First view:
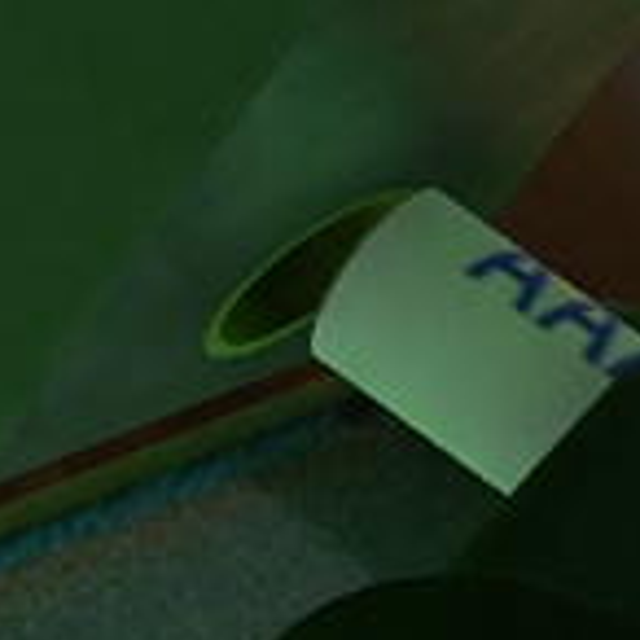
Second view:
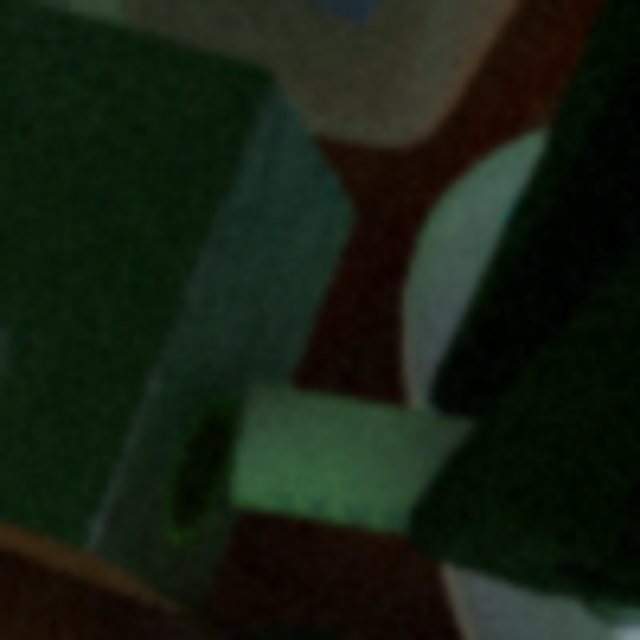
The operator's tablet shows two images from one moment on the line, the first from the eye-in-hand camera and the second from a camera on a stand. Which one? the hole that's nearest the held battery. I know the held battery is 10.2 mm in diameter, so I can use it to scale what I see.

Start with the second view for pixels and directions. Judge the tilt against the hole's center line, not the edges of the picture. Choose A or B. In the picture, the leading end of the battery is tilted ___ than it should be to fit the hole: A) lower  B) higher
A

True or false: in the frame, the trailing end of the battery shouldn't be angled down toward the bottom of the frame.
False

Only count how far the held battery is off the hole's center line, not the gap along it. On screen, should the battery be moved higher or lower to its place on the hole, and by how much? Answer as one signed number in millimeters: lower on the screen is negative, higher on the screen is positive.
-3 mm

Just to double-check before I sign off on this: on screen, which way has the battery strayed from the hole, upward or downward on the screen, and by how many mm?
Upward, 3 mm

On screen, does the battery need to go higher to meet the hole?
No

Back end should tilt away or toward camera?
toward
